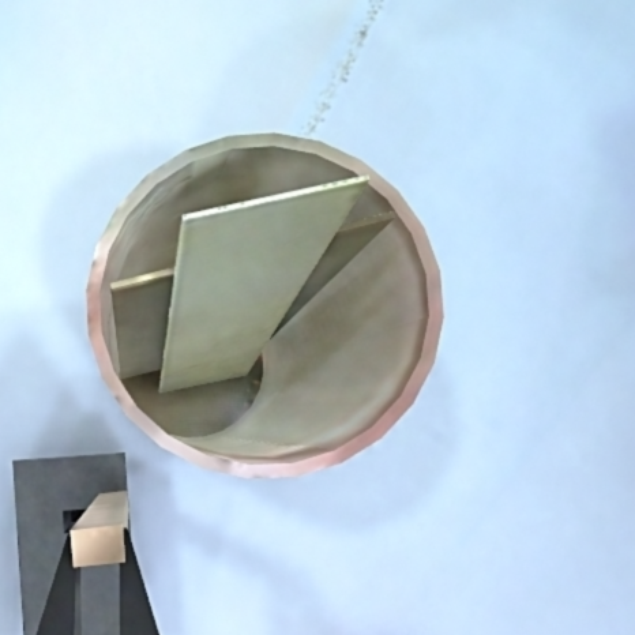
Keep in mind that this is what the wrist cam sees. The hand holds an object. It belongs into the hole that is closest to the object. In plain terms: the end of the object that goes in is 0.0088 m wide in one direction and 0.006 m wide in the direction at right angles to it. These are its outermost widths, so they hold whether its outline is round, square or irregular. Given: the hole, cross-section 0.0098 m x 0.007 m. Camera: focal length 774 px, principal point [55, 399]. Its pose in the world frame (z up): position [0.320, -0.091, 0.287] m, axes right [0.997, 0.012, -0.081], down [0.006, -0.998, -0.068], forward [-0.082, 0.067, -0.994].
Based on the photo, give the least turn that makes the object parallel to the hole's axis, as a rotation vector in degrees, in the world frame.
[0, 1, 0]
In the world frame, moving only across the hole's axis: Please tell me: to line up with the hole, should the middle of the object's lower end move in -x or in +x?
-x
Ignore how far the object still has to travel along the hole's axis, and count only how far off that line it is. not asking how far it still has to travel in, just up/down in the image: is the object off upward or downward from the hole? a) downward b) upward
b
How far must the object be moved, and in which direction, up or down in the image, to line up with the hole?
6 mm down
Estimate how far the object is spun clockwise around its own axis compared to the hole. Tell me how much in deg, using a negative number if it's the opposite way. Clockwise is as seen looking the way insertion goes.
-3
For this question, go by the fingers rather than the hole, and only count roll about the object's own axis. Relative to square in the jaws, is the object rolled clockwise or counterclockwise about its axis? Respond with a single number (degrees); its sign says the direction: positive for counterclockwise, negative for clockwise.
5
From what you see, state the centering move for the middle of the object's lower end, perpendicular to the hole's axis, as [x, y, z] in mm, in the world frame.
[-11.0, -6.3, 0.0]
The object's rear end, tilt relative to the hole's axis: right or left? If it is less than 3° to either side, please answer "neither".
neither
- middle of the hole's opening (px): [78, 521]
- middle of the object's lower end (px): [114, 501]
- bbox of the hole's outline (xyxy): [62, 508, 95, 533]
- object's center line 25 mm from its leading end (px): [111, 507]
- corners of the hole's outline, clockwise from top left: [62, 510], [93, 508], [95, 531], [63, 533]
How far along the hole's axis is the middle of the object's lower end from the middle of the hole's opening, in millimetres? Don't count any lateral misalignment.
Unclear from nearly end-on: about 0 to 24 mm. A side view would help.
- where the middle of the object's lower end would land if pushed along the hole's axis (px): [114, 501]
